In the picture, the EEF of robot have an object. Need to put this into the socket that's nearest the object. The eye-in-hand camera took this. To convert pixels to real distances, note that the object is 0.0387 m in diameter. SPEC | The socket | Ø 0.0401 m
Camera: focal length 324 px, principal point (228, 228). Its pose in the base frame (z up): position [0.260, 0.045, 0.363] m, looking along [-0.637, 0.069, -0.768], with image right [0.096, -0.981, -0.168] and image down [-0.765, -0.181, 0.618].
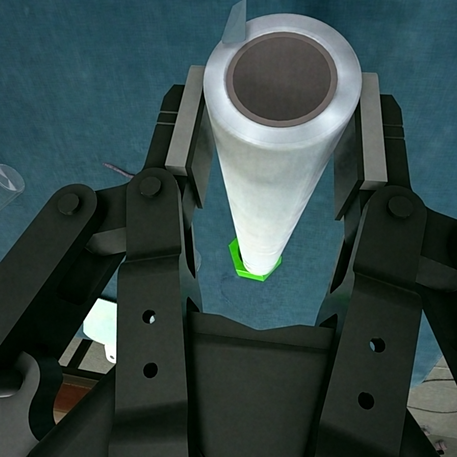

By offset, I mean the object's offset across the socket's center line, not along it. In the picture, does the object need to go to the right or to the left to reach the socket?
It needs to go to the left.

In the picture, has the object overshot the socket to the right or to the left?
It has overshot to the right.

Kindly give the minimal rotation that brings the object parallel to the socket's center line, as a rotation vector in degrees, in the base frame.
[-2, 4, 3]

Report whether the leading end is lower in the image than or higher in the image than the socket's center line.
lower

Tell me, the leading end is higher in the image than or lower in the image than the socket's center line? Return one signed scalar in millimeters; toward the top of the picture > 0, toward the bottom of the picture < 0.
-11

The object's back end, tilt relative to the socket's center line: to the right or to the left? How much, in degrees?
2.8° right

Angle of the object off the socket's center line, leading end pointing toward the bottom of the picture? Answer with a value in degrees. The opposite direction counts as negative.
-4.9

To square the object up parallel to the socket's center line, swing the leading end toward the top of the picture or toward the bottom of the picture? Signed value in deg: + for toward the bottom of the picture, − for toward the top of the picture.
4.9

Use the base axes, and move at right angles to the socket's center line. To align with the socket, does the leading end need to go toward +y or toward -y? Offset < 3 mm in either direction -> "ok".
+y

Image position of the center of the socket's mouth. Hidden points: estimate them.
(254, 250)

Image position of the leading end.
(259, 258)

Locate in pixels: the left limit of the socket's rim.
(237, 251)

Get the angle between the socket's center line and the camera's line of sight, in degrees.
14.9

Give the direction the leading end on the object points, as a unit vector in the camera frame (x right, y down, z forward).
[0.08, 0.24, 0.97]

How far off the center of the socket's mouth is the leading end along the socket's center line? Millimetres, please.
Unclear when looking along the axis: probably 0 to 38 mm. A side view would help.

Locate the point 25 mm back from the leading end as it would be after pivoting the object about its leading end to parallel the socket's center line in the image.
(258, 253)

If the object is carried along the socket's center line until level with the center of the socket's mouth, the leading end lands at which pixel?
(259, 259)
